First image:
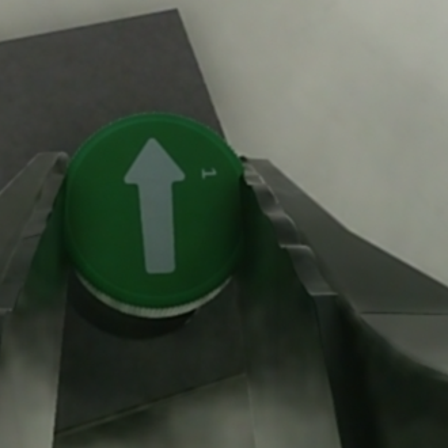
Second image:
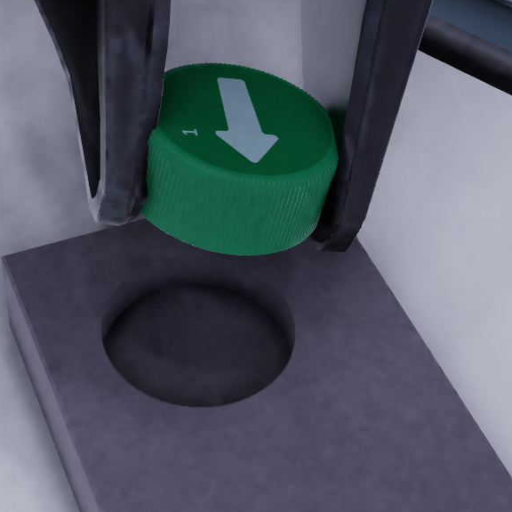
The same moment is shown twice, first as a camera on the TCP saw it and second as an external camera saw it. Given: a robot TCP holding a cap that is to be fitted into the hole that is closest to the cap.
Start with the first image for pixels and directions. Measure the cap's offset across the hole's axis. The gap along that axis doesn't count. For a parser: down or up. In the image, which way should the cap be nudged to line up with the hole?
up
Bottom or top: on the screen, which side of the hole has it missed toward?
bottom
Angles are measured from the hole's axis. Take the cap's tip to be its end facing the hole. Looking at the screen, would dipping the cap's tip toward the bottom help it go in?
Yes
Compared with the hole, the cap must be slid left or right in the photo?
Right
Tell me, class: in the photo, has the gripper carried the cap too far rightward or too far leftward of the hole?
It has carried it too far leftward.
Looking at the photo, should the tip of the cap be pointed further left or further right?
It should be pointed further left.
